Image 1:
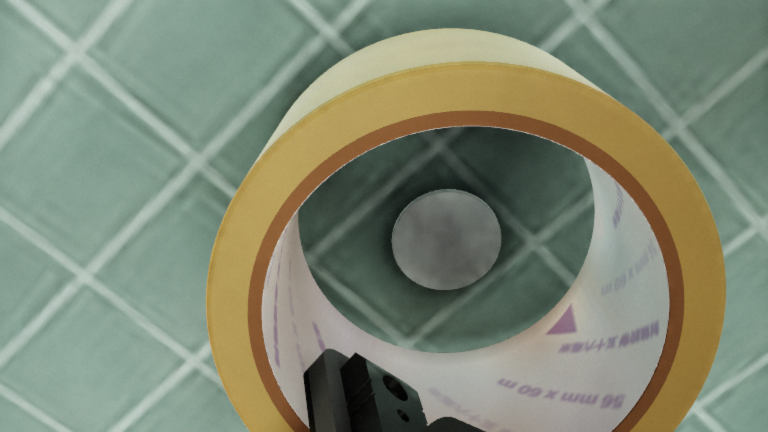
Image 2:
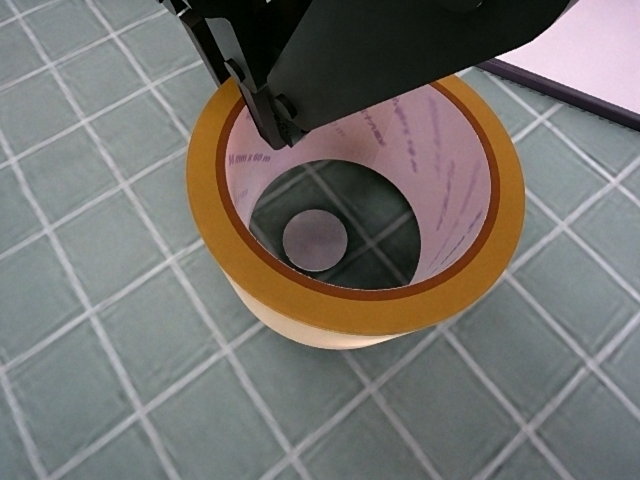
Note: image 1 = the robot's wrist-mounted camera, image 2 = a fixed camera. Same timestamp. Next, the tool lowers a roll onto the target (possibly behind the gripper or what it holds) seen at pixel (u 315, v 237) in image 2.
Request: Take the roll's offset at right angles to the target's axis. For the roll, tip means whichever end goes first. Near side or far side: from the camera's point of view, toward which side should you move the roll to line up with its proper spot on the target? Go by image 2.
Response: Near side
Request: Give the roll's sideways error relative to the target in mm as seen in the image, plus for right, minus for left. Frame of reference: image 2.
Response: +9 mm
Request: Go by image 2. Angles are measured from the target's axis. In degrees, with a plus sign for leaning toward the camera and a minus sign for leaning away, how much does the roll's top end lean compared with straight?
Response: -2°
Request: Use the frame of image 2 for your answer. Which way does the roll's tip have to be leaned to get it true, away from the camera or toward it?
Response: Away
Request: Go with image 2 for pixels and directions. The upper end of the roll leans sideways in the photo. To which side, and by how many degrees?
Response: Right, 4°
